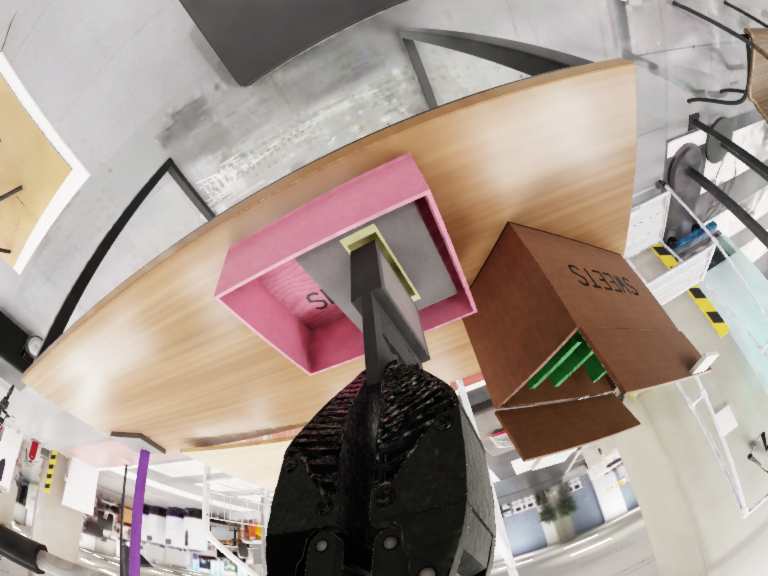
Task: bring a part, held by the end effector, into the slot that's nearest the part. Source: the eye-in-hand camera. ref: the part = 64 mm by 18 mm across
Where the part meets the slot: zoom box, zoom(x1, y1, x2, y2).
zoom(230, 160, 490, 420)
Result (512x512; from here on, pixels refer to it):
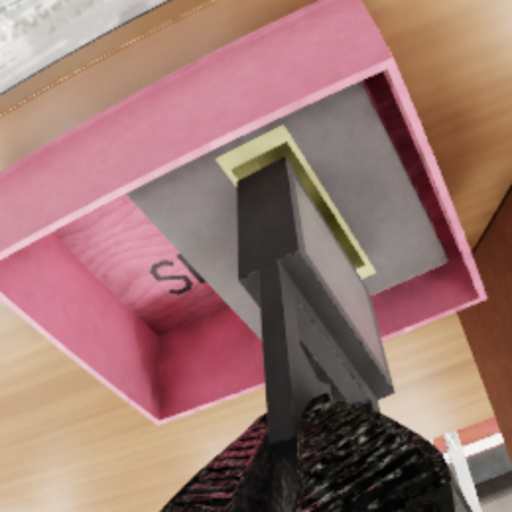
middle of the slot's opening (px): (303, 221)
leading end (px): (306, 239)
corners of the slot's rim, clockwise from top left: (230, 169), (286, 141), (365, 265), (317, 286)
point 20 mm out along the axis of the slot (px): (312, 261)
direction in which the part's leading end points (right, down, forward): [-0.09, -0.58, 0.81]
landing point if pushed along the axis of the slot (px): (304, 228)
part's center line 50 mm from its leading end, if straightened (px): (331, 355)

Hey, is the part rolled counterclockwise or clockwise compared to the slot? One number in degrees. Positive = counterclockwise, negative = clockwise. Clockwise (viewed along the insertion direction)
1

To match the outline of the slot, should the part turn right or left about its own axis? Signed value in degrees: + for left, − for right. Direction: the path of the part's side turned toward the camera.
-1

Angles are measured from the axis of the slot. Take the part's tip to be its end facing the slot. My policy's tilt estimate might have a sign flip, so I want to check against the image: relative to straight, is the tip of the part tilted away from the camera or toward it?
The tip is tilted away from the camera.

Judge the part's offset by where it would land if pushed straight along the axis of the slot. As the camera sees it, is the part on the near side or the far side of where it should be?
the far side
